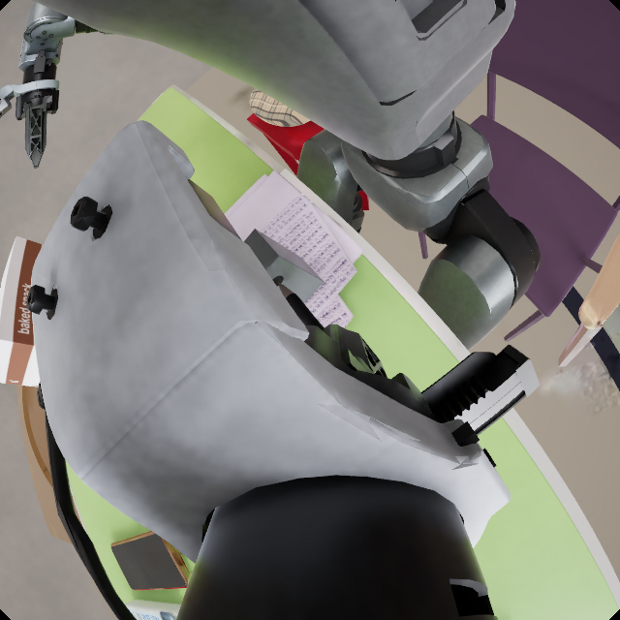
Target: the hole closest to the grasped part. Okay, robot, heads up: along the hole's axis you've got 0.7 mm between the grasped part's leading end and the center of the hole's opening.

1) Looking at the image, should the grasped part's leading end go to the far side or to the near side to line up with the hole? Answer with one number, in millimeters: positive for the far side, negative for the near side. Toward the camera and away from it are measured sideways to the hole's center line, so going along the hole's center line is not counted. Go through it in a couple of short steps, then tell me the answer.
Leading end at (278, 282), hole at (277, 281)
Gap along the axis ≈ 0.7 mm
Pushed straight in, it lands at (277, 281)
Its miss has a component of 0.3 px to the far side
Scale that way ≈ 0.92 px/mm
Offset = 0.3 / 0.92 = 0.3 mm
Answer: -0.3
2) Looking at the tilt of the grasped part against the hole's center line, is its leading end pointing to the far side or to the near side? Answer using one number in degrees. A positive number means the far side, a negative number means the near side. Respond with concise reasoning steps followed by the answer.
Leading end at (278, 282)
30 mm back along its center line: (303, 313)
If it were straight, that would be at (305, 315)
The difference has a component of 2.3 px to the near side
At about 0.8 px/mm, that's 2.3 / 0.8 = 2.9 mm
Its back end leans asin(2.9 / 30) = 6° that way, so its leading end points to the far side
Answer: 6
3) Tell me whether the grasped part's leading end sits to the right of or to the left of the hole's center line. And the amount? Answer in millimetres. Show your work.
Leading end at (278, 282), hole at (277, 281)
Gap along the axis ≈ 0.7 mm
Pushed straight in, it lands at (277, 281)
Its miss has a component of 0.4 px right
Scale that way ≈ 1.61 px/mm
Offset = 0.4 / 1.61 = 0.2 mm
Answer: 0.2 mm right
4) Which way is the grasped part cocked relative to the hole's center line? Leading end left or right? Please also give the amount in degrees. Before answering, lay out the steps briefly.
Leading end at (278, 282)
30 mm back along its center line: (303, 313)
If it were straight, that would be at (305, 315)
The difference has a component of 0.2 px left
At about 1.76 px/mm, that's 0.2 / 1.76 = 0.1 mm
Its back end leans asin(0.1 / 30) = 0° that way
Answer: 0°
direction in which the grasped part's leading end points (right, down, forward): [-0.54, -0.65, 0.54]
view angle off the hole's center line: 55°
